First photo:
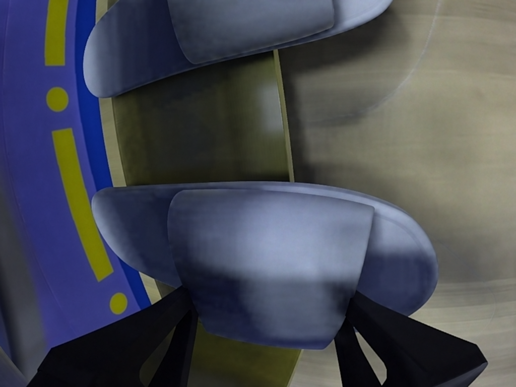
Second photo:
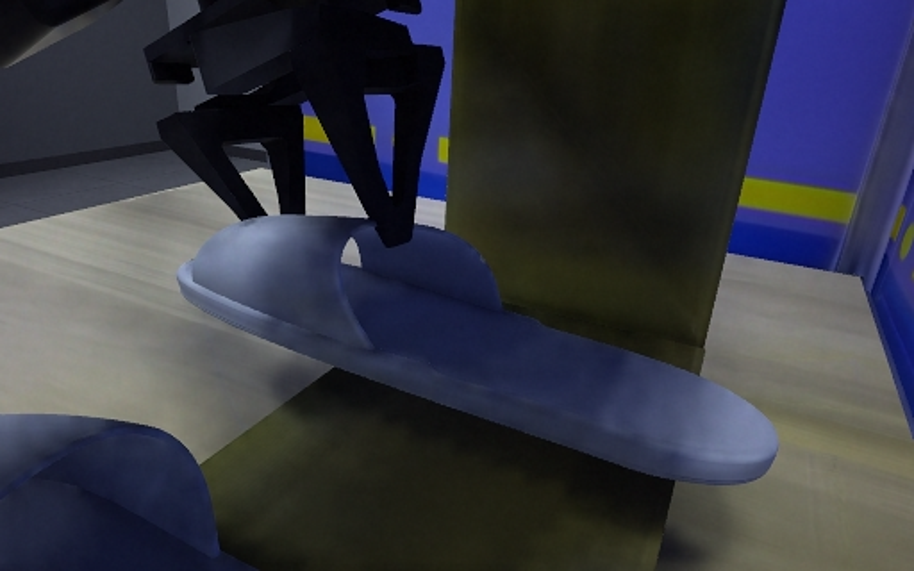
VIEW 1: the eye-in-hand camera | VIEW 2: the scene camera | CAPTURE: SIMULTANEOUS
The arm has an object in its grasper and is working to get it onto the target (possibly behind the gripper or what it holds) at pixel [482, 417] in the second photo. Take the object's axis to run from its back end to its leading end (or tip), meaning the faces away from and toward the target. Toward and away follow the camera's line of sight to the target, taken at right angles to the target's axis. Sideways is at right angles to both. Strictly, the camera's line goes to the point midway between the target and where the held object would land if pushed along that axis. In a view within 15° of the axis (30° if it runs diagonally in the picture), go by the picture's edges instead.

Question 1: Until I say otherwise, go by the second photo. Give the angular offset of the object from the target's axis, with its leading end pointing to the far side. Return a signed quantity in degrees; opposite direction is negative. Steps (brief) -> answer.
If it were straight, the object would be seen about 61° from end-on
It's seen about 71° from end-on
Its back end leans 71 - 61 = 10° to the far side, so its leading end points to the near side
Answer: -10
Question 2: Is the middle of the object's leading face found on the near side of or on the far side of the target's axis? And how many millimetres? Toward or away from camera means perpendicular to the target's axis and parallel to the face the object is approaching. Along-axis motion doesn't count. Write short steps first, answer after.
The second photo: leading end at [437, 349], target at [482, 417]
The first photo: leading end at [215, 250], target at [196, 223]
Let g be the gap along the axis, d the offset away from the second photo's camera, and s the offset to the right in the second photo
s ≈ -20.6 mm
In the second photo it looks 26.3 mm out along the axis: 0.83 g + 0.56 d + 0.03 s = 26.3
In the first photo it looks 21.8 mm across the axis (down is positive): 1.0 d - 0.08 s = 21.8
Solving: g = 18.8 mm, d = 20.2 mm
Answer: far side, 20.2 mm
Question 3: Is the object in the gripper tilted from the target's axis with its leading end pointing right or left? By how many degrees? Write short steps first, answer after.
Leading end at [437, 349]
50 mm back along its center line: [456, 234]
If it were straight, that would be at [442, 237]
The difference has a component of 13.0 px right
At about 2.5 px/mm, that's 13.0 / 2.5 = 5.2 mm
Its back end leans asin(5.2 / 50) = 6° that way, so its leading end points left
Answer: left, 6°
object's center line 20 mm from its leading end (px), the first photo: [199, 270]
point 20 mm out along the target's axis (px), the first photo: [179, 234]
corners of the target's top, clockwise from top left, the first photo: [111, 99], [272, 42], [302, 346], [167, 312]
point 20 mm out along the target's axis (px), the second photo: [486, 375]
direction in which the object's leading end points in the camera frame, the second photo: [-0.16, 0.96, 0.23]
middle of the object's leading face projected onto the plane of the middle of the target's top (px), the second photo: [435, 387]
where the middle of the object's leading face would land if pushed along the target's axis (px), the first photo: [229, 238]
